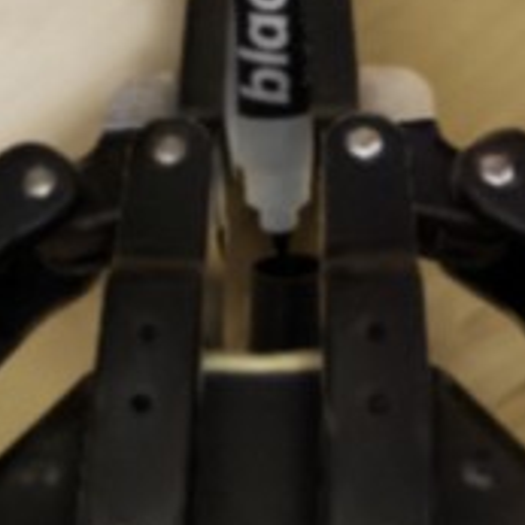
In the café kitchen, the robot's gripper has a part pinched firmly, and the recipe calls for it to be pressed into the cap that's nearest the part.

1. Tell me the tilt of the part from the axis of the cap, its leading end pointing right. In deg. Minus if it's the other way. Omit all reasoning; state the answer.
0
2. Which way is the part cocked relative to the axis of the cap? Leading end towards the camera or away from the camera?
away
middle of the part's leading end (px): (280, 256)
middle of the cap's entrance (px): (288, 266)
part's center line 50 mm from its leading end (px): (272, 14)
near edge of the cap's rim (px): (289, 279)
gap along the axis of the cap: 1.5 mm
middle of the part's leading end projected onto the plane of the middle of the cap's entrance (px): (280, 263)
